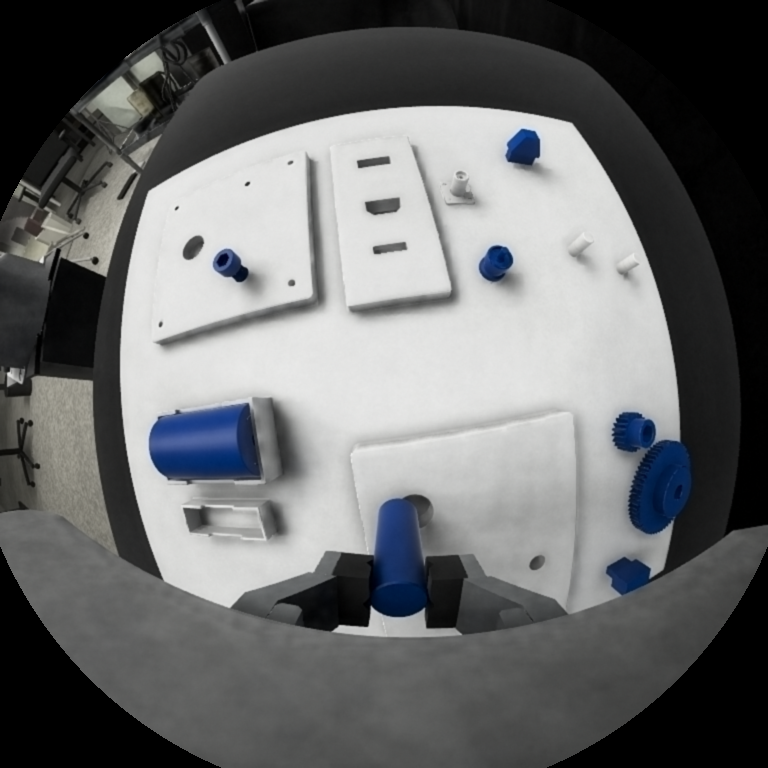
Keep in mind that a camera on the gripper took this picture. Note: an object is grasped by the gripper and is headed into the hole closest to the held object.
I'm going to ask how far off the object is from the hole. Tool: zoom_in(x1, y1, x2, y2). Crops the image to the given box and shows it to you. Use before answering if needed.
zoom_in(310, 450, 490, 630)
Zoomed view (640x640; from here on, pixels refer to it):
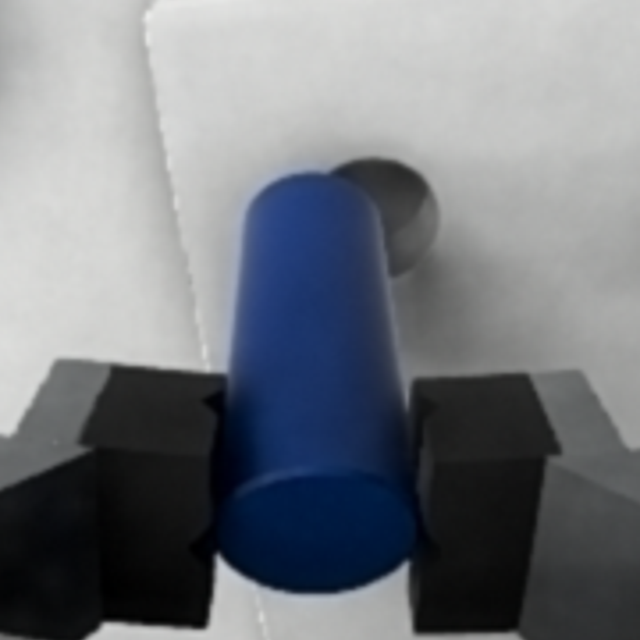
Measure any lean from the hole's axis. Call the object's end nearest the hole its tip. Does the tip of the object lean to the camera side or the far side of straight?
It leans to the camera side, by 9°.
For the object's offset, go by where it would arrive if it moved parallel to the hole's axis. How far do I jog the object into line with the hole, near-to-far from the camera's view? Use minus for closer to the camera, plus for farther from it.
+2 mm
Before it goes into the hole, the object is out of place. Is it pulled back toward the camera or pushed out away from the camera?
Pulled back
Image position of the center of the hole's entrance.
(371, 222)
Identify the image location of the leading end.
(311, 229)
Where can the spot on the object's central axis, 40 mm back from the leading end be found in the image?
(315, 463)
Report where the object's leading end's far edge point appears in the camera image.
(315, 284)
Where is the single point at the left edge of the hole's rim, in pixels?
(302, 226)
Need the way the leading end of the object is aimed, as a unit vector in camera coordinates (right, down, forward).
[0.03, -0.09, 1.00]
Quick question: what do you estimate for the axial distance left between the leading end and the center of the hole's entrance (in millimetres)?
6 mm
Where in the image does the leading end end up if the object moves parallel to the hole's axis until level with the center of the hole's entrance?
(312, 211)
